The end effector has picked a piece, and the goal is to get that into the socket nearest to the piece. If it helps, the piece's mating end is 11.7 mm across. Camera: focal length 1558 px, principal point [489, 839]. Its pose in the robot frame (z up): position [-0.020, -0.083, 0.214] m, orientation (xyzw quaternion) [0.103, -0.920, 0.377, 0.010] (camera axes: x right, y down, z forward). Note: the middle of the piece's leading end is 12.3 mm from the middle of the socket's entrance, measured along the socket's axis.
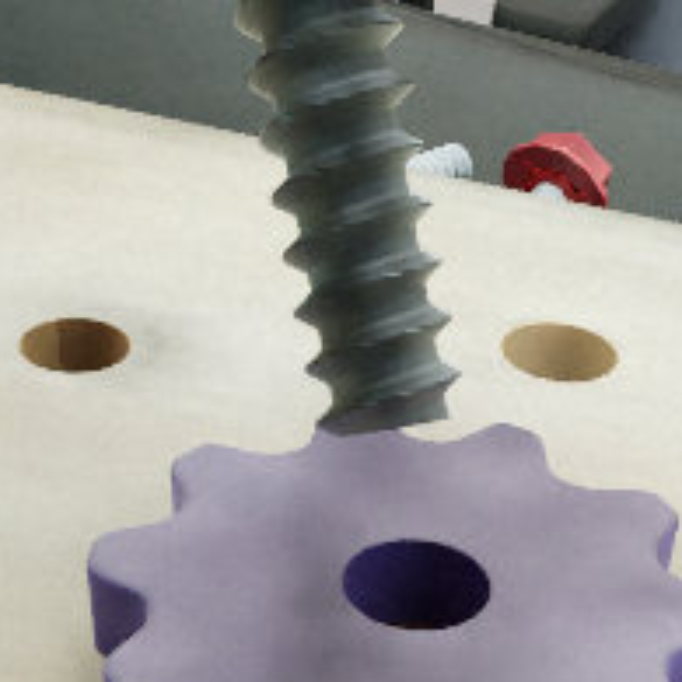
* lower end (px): [387, 430]
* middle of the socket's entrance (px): [416, 582]
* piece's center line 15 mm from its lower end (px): [348, 223]
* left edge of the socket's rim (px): [341, 576]
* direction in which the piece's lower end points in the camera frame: [0.17, 0.94, 0.29]
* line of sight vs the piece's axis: 89°
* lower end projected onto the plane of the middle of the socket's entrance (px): [379, 562]
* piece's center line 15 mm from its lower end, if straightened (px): [397, 240]
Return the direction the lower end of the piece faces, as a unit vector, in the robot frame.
[-0.34, 0.43, -0.84]
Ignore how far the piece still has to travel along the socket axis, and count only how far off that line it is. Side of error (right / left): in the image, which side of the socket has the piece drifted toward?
Left
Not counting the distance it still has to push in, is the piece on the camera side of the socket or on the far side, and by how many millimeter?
On the far side, 2.4 mm.
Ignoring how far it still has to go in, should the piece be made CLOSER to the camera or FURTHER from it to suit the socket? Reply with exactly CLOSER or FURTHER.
CLOSER
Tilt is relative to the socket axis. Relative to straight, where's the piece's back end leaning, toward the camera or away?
It's leaning away from the camera.
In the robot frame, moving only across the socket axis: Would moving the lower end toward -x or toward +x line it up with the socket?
-x
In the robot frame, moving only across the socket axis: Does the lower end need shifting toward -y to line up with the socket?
no
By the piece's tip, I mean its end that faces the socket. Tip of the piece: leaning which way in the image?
Right
